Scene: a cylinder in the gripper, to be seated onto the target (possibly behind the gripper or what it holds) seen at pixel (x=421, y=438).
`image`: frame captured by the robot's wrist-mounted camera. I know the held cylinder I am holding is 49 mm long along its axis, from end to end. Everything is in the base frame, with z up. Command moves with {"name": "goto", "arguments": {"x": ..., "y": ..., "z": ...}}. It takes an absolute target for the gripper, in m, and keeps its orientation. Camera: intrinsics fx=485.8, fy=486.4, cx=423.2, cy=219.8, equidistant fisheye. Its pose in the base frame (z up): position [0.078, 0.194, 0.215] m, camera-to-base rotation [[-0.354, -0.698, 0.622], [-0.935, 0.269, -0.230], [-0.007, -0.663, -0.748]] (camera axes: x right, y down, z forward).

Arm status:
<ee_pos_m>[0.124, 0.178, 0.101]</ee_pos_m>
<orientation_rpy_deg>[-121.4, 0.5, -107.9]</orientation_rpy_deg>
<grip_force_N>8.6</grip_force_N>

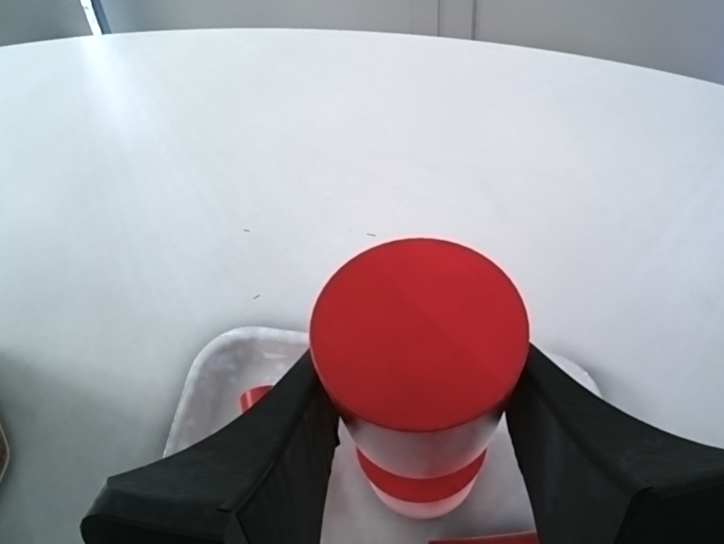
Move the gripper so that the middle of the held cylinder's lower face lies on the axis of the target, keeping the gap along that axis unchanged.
{"name": "goto", "arguments": {"x": 0.122, "y": 0.180, "z": 0.101}}
